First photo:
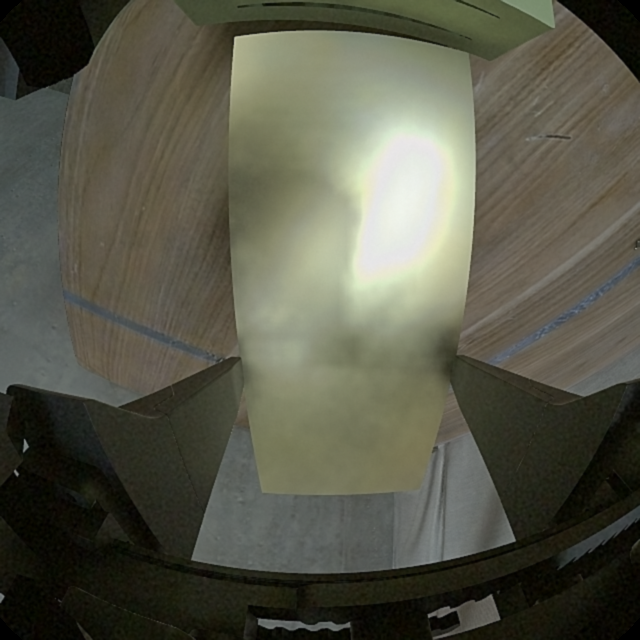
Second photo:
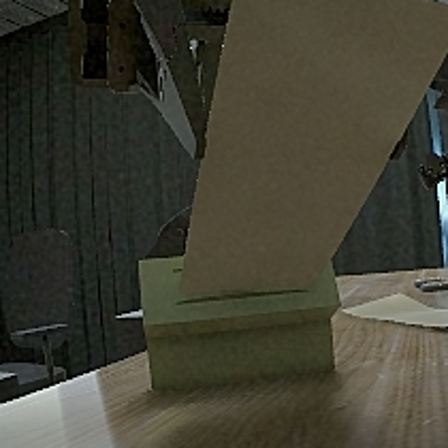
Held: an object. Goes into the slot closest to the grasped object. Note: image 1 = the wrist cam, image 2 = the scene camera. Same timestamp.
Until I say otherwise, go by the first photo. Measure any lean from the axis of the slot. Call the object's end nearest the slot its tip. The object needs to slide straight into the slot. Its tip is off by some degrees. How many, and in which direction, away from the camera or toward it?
5 degrees, away from the camera.

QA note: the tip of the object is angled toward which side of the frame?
Left

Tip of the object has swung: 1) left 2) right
1

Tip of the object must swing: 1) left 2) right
2
